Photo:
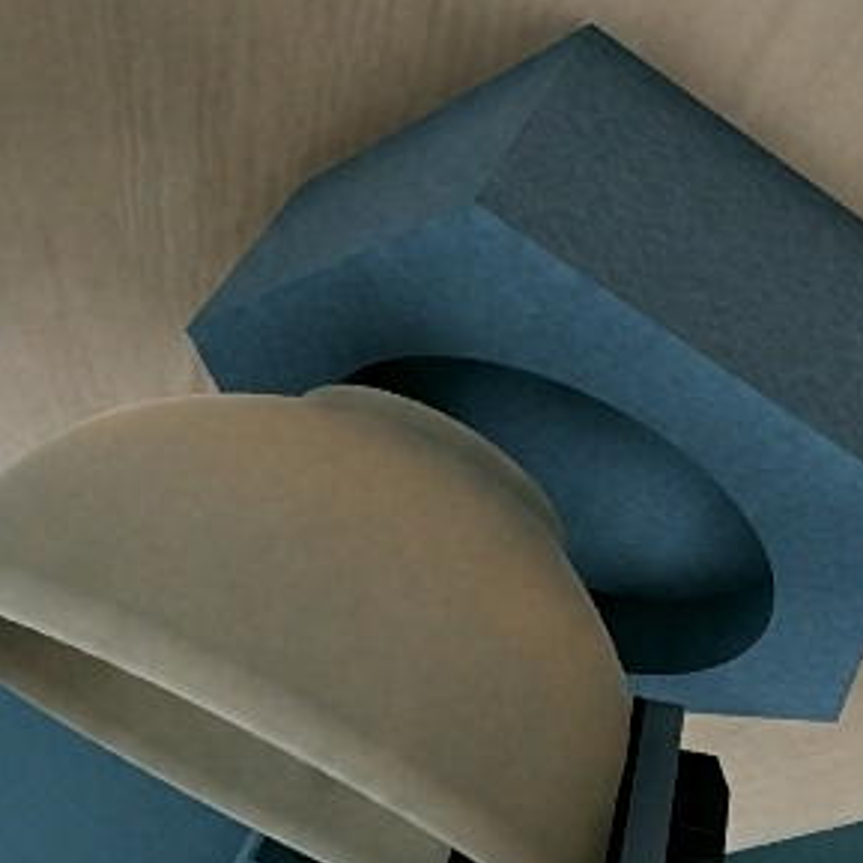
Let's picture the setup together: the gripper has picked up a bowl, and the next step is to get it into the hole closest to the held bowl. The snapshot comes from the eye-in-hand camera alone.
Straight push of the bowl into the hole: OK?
No. Swing the bowl's rear end 3 deg toward the viewer, pivoting on its leading end. Shift the bowl 18.9 mm to the right and 6.8 mm away from the viewer. Then guide it straight in.
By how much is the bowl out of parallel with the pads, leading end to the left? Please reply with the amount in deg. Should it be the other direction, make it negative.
-12
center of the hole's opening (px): (532, 542)
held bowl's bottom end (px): (427, 494)
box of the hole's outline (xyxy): [314, 355, 774, 675]
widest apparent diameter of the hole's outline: 496 px
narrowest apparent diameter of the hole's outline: 256 px
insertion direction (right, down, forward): [0.39, -0.81, 0.44]
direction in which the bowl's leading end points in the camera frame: [0.41, -0.82, 0.38]
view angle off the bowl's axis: 64 deg
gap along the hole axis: 5.2 mm
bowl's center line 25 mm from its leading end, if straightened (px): (353, 623)
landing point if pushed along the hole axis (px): (441, 469)
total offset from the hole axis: 20.1 mm
